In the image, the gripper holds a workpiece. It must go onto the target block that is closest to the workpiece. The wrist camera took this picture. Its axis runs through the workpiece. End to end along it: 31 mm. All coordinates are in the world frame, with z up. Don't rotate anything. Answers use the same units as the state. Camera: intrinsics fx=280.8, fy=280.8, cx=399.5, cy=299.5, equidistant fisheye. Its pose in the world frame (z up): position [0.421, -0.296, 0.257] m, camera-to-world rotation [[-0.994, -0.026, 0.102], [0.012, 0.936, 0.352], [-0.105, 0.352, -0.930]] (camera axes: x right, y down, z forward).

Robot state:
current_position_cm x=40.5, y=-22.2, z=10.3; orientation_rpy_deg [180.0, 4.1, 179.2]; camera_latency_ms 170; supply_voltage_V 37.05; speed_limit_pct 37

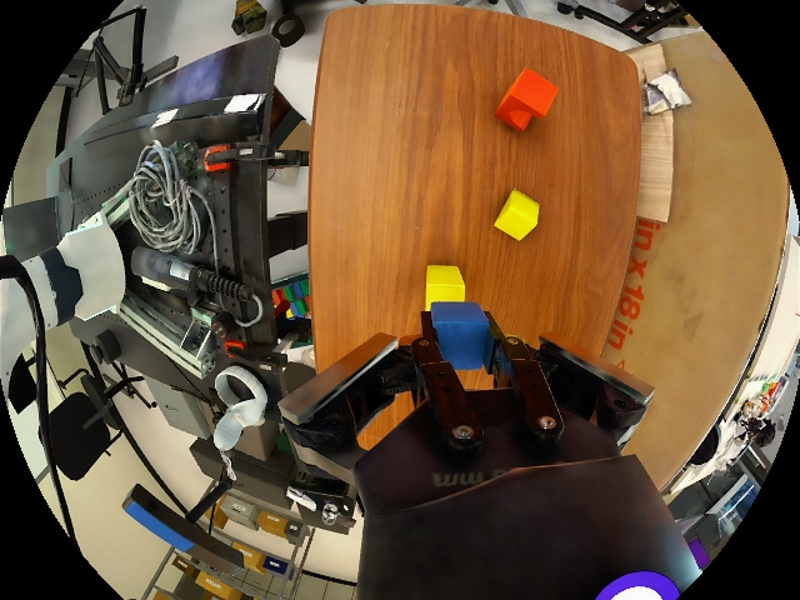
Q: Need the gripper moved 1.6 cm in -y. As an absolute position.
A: x=40.5, y=-23.8, z=10.3

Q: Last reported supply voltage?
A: 37.05 V
